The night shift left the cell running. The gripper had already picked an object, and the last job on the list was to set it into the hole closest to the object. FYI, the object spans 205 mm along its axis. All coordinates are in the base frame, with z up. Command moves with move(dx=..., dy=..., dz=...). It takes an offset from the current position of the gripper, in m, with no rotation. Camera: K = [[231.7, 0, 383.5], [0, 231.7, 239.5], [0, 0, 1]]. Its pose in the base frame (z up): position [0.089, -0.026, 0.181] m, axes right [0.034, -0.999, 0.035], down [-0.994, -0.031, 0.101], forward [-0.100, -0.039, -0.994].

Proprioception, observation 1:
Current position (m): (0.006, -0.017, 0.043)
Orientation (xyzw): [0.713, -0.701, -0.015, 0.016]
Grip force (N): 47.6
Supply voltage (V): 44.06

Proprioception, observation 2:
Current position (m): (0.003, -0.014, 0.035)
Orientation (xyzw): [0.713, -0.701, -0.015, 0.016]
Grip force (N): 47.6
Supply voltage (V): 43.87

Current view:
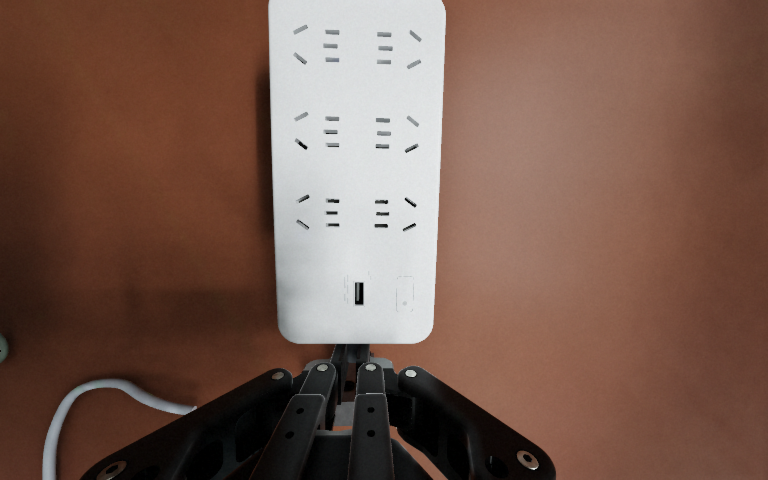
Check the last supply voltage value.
43.87 V
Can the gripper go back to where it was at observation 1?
move(dx=0.003, dy=-0.003, dz=0.008)
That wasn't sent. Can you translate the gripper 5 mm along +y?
move(dx=0.000, dy=0.005, dz=0.000)
